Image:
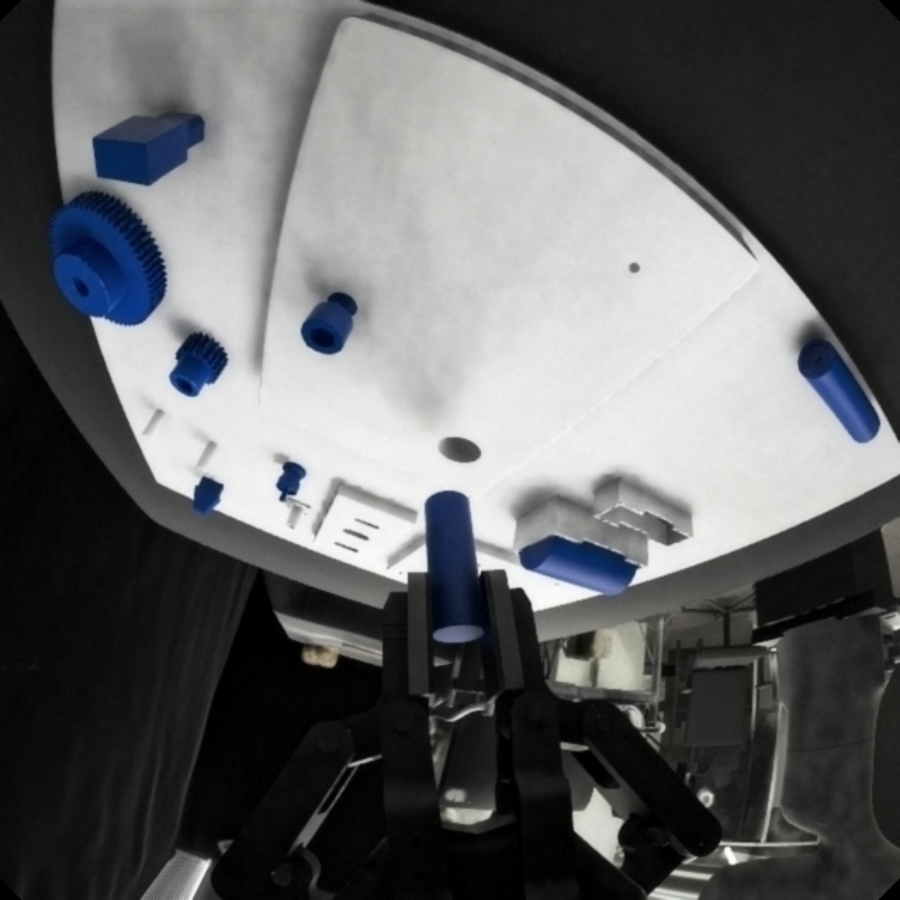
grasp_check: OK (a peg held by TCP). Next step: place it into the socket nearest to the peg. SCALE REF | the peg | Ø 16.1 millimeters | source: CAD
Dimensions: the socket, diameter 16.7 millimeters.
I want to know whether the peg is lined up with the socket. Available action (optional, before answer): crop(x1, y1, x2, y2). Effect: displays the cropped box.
crop(280, 390, 560, 670)
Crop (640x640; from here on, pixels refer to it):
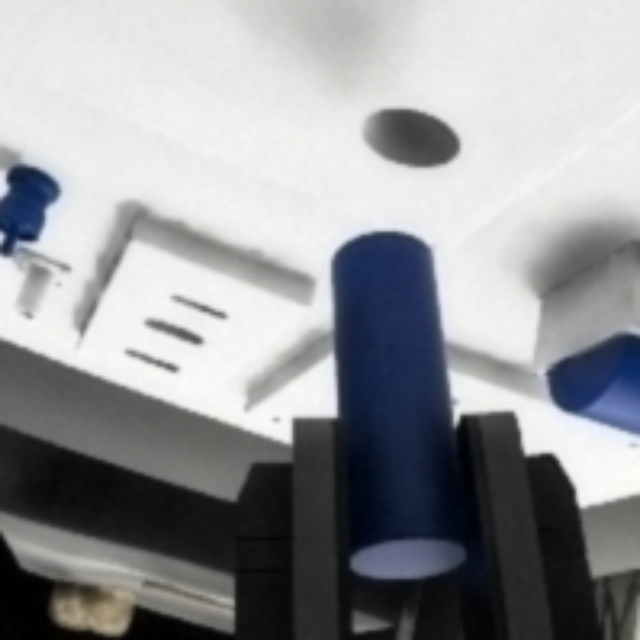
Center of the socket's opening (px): (409, 139)
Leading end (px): (382, 261)
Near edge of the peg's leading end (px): (387, 228)
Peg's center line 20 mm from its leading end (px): (391, 371)
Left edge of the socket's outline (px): (360, 128)
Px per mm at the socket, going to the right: 6.0
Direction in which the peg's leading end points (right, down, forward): [-0.07, -0.71, 0.70]
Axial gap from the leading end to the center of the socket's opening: 23.1 mm
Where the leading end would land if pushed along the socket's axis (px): (410, 140)
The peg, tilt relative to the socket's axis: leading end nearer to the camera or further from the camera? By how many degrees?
13° further
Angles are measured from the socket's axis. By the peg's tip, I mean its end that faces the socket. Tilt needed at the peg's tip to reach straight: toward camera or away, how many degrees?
Toward, 13°
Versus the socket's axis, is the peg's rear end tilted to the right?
Yes
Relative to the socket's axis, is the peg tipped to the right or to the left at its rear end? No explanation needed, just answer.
Right
